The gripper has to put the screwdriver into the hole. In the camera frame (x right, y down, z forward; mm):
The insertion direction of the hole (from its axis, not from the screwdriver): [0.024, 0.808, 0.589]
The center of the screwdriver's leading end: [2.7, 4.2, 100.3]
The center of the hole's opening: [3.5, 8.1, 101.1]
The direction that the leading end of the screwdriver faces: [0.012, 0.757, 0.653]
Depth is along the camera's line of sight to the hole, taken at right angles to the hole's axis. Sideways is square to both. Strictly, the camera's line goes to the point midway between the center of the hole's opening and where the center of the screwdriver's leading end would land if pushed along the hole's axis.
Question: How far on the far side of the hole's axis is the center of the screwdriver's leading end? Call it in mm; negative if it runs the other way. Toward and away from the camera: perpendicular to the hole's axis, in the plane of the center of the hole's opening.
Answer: +2

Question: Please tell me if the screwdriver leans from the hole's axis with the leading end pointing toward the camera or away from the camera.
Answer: away

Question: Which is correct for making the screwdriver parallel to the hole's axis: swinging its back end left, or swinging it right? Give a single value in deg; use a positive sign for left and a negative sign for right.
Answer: +1

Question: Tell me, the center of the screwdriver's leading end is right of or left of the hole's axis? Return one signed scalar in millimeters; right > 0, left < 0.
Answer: -1
